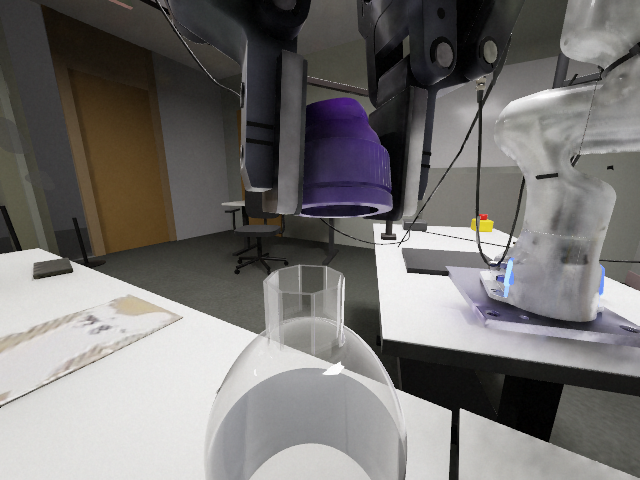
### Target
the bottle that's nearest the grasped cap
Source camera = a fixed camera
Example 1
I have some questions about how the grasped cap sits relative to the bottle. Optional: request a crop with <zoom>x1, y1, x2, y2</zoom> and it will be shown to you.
<zoom>210, 50, 470, 310</zoom>
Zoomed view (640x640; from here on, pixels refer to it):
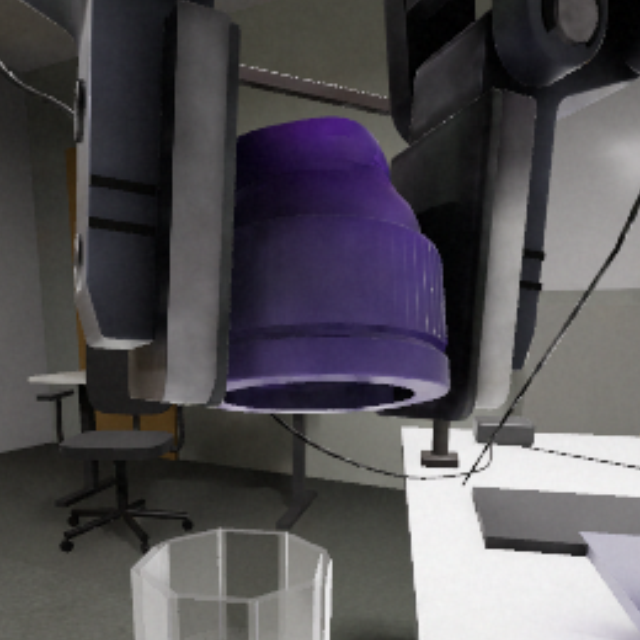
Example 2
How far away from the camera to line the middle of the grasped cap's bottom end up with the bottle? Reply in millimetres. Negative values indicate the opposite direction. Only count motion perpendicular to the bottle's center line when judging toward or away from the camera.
0.4
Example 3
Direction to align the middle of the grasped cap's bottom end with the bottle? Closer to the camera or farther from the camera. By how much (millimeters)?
0.4 mm farther
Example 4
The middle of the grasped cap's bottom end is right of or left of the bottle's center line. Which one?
right
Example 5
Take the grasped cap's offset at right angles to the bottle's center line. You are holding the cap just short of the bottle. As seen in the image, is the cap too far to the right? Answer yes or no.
Yes
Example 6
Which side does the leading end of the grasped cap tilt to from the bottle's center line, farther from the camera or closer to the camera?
closer
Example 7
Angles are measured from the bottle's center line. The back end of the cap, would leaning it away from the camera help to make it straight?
No
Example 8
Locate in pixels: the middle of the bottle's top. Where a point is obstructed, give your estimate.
[233, 559]
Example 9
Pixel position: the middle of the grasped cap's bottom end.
[315, 399]
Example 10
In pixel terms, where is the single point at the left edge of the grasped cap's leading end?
[185, 400]
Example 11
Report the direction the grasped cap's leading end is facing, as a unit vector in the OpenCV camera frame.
[0.01, 1.00, -0.03]
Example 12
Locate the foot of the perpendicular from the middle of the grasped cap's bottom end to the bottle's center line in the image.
[231, 398]
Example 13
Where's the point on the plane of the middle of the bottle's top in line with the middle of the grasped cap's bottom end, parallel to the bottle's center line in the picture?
[311, 561]
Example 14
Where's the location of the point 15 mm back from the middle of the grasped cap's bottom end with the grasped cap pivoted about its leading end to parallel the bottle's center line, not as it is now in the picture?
[317, 273]
